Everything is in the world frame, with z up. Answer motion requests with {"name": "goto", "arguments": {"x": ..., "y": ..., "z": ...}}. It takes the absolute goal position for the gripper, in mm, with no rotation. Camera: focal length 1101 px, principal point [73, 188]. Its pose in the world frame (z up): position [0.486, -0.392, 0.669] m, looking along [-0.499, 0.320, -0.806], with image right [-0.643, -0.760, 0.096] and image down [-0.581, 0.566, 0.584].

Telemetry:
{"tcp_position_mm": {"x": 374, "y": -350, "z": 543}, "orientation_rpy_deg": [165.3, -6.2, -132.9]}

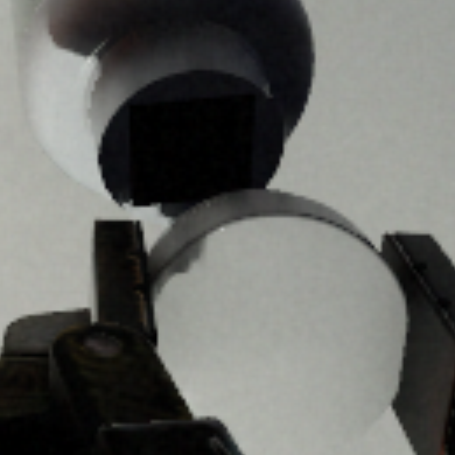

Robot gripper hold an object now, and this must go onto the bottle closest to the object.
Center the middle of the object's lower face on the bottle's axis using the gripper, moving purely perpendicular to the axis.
{"name": "goto", "arguments": {"x": 384, "y": -352, "z": 543}}
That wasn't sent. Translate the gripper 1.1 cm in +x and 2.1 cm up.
{"name": "goto", "arguments": {"x": 385, "y": -350, "z": 564}}
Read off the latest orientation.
[165.3, -6.2, -132.9]
